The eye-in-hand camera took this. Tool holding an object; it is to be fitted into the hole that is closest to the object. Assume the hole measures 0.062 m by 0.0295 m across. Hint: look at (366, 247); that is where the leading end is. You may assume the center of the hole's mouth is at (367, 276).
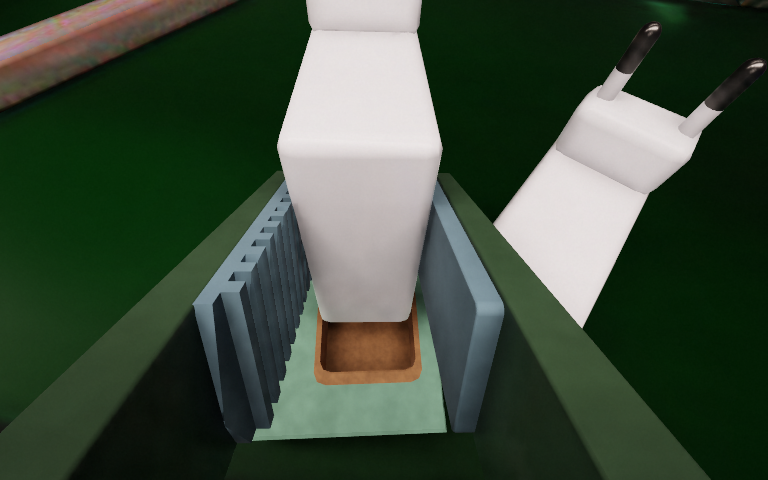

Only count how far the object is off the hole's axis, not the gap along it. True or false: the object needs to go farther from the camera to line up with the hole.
False

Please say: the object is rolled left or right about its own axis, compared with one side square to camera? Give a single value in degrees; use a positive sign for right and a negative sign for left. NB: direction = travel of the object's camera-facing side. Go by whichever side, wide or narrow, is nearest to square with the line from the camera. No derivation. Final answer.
-1

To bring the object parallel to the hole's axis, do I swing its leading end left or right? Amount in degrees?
1° right

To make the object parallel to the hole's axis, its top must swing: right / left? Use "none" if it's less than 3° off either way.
none

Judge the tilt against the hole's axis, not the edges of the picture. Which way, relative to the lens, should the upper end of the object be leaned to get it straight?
Toward the lens

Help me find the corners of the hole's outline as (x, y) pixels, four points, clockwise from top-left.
(328, 205), (403, 204), (416, 369), (319, 372)

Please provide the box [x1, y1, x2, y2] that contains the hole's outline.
[319, 204, 416, 372]

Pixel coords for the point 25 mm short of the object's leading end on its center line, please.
(365, 195)

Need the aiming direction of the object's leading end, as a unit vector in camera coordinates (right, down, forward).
[-0.03, 0.63, 0.78]

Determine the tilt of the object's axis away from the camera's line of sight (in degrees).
38

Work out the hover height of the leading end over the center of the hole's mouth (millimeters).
5.0

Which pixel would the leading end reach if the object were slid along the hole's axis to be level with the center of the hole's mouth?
(366, 254)

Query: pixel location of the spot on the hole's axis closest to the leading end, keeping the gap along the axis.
(366, 271)

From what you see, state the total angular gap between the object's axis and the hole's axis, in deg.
9
